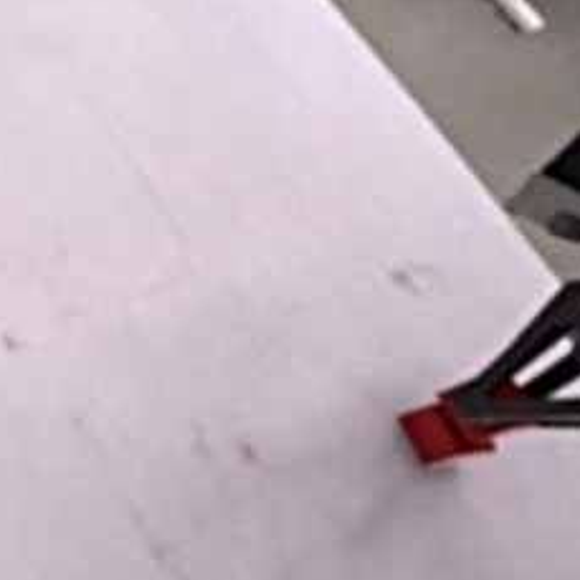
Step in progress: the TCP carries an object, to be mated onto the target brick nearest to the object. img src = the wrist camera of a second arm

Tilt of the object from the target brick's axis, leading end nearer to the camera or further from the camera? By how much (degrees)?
Nearer, 1°

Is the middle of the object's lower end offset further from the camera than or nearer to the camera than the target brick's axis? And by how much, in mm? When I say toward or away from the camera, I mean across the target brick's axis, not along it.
Unclear from this view: somewhere between 10.0 mm nearer and 1.0 mm further. I'd look again from closer, or from another side.

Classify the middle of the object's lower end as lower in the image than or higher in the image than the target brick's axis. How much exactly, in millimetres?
Higher, 4.8 mm

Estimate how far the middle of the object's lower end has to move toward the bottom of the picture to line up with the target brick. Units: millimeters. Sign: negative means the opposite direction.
4.8

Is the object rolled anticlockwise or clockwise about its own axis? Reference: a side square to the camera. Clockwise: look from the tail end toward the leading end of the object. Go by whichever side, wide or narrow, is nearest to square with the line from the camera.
Clockwise

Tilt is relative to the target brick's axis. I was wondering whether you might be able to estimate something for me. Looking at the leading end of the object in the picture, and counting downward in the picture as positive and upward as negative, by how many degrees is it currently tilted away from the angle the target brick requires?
+4°

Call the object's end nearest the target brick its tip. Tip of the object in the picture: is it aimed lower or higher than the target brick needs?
lower
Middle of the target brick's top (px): (469, 426)
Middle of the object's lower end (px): (468, 416)
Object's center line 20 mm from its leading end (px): (511, 399)
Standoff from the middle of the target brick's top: 4.6 mm
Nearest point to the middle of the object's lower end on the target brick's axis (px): (478, 423)
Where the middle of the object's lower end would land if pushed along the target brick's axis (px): (459, 419)
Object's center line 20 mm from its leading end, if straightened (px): (512, 402)
